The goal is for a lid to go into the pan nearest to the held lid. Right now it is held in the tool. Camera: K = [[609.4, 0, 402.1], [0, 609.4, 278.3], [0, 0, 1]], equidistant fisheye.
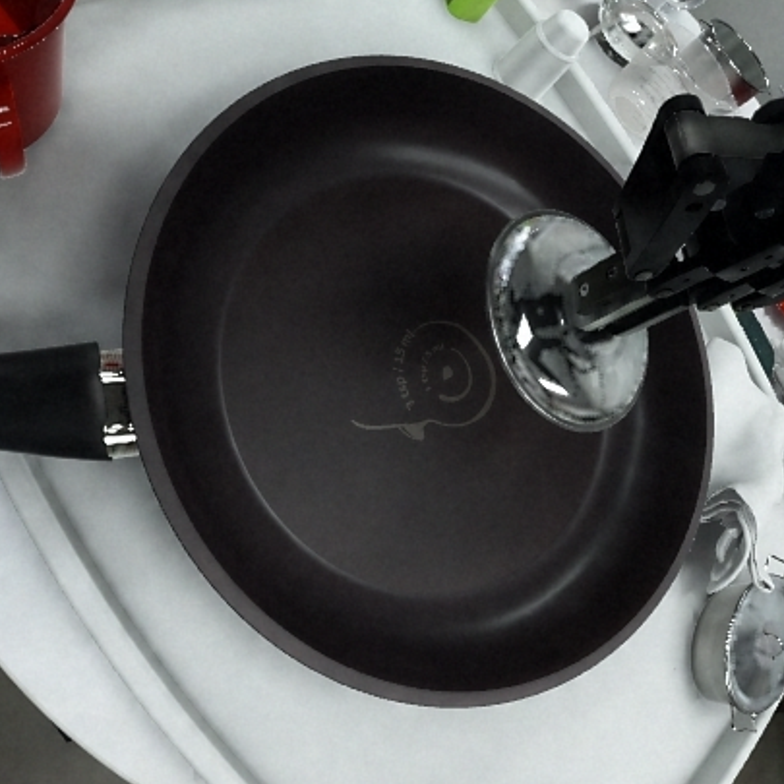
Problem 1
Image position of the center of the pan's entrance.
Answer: [498, 343]

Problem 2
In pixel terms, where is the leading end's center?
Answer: [573, 317]

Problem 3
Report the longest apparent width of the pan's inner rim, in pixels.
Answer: 643

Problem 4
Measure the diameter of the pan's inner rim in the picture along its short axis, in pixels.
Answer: 540

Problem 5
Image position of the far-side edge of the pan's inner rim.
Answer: [667, 261]

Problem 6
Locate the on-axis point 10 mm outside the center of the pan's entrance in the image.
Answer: [511, 337]

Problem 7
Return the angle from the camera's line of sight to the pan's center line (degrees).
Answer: 39

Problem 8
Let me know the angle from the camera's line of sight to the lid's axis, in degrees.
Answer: 49

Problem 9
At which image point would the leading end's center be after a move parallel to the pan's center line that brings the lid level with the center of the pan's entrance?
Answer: [523, 341]

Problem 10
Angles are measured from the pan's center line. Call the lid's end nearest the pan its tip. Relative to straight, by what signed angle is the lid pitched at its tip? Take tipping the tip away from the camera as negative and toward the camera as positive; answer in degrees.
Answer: +2°

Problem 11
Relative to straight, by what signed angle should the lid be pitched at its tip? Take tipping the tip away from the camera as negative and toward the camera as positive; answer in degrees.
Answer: -2°

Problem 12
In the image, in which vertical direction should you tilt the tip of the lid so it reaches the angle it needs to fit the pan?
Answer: Down

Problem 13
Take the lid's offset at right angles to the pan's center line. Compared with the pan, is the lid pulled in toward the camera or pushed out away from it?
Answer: Pushed out

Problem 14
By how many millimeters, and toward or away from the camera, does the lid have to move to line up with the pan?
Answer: 14 mm toward the camera.

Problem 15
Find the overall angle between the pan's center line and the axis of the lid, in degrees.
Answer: 5
